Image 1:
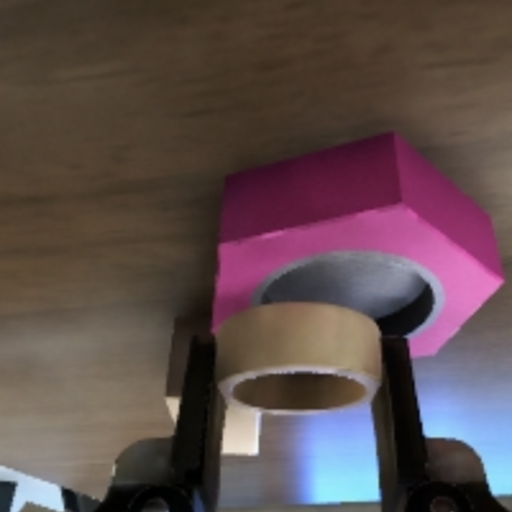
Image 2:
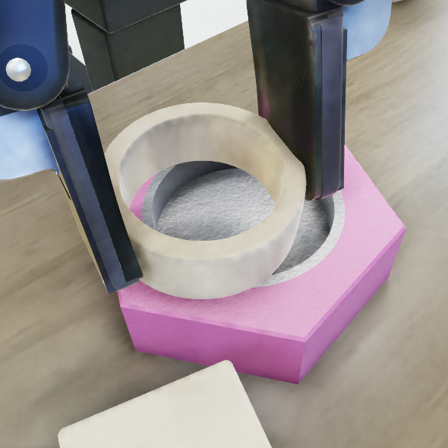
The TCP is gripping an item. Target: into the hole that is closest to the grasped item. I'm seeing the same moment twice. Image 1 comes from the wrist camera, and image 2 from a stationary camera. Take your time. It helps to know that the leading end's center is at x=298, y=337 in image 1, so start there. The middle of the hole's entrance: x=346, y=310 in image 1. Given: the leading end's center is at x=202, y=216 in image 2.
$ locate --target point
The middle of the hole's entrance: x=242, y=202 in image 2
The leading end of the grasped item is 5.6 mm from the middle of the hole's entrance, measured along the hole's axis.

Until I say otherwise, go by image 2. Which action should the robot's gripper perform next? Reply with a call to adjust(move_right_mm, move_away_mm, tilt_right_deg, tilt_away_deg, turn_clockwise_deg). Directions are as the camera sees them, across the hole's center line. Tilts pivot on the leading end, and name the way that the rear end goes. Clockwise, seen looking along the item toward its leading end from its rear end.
adjust(9.2, 8.5, -3, 5, 0)

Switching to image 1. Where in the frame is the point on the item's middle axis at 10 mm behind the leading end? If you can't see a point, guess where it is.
x=298, y=375

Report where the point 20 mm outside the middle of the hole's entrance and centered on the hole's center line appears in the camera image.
x=349, y=384

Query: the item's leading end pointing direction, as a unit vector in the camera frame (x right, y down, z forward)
[-0.02, -0.94, 0.35]

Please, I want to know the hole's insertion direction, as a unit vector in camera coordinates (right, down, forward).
[-0.01, -0.90, 0.44]

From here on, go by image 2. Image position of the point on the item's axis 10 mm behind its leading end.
x=202, y=186

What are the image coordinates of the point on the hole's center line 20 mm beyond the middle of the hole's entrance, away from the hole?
x=241, y=137

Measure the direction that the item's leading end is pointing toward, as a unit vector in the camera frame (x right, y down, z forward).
[-0.01, 0.61, 0.79]

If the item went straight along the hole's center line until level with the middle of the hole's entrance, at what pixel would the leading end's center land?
x=204, y=232

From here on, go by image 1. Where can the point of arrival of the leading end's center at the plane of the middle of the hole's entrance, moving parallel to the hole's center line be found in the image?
x=298, y=318

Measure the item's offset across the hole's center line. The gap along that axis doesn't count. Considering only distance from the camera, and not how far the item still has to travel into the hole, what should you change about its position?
Move it closer to the camera

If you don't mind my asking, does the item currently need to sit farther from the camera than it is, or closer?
closer
